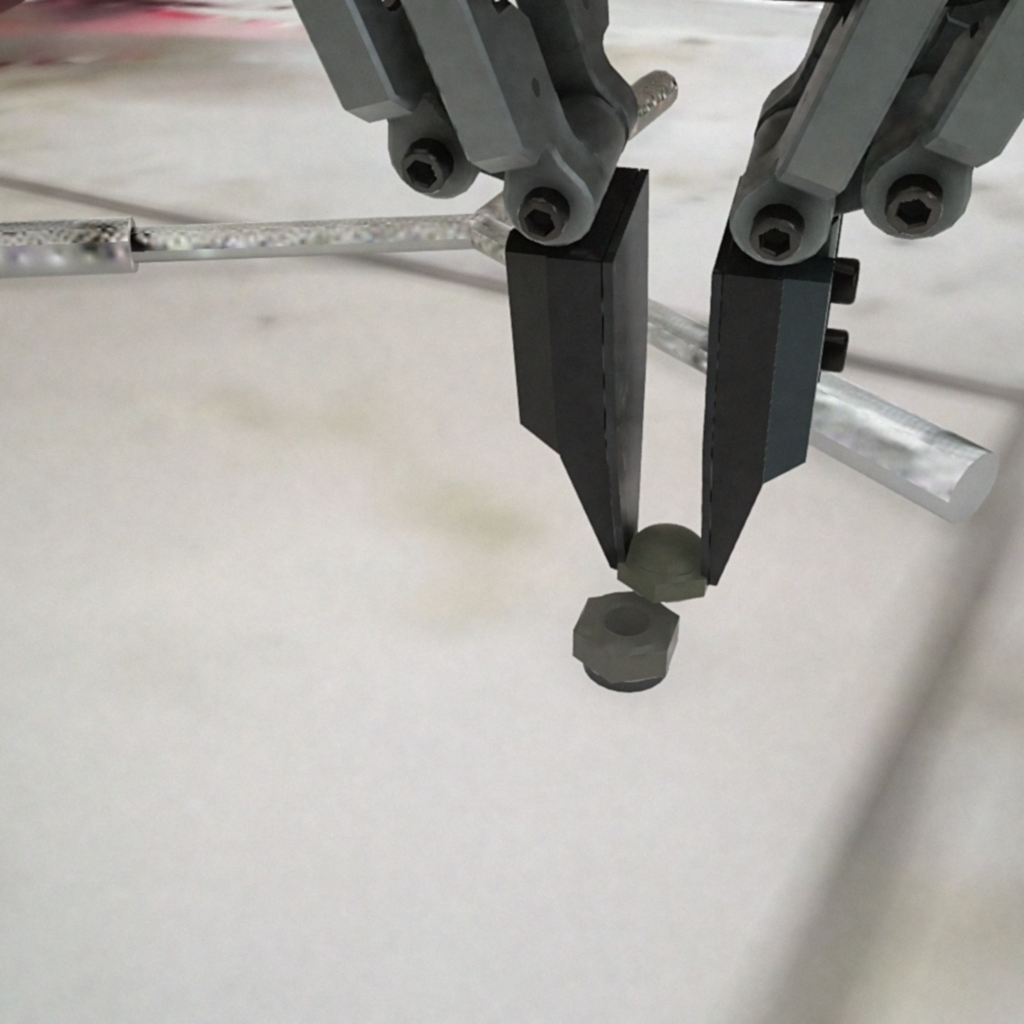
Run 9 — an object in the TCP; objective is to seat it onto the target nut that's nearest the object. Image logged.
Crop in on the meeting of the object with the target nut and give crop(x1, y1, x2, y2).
crop(510, 390, 800, 680)
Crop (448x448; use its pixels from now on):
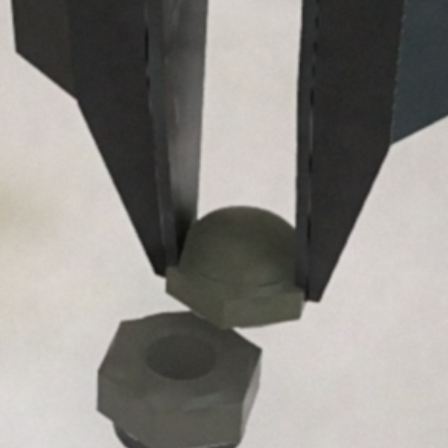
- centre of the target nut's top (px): (181, 352)
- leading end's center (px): (240, 290)
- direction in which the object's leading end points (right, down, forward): [0.01, 0.83, 0.56]
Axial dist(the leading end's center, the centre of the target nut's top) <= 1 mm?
no
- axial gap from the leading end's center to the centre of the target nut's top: 3 mm
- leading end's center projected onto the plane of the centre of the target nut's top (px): (238, 314)
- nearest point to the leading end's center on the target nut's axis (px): (183, 327)
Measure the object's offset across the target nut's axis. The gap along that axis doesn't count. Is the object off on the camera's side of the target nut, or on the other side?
the other side
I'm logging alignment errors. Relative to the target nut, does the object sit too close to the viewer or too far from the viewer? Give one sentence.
It sits too far from the viewer.
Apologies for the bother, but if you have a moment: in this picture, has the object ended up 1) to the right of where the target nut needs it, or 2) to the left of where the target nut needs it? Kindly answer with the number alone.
1
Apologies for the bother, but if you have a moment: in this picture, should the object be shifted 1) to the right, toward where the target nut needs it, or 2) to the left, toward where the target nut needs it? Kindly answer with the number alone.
2
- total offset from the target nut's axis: 8 mm
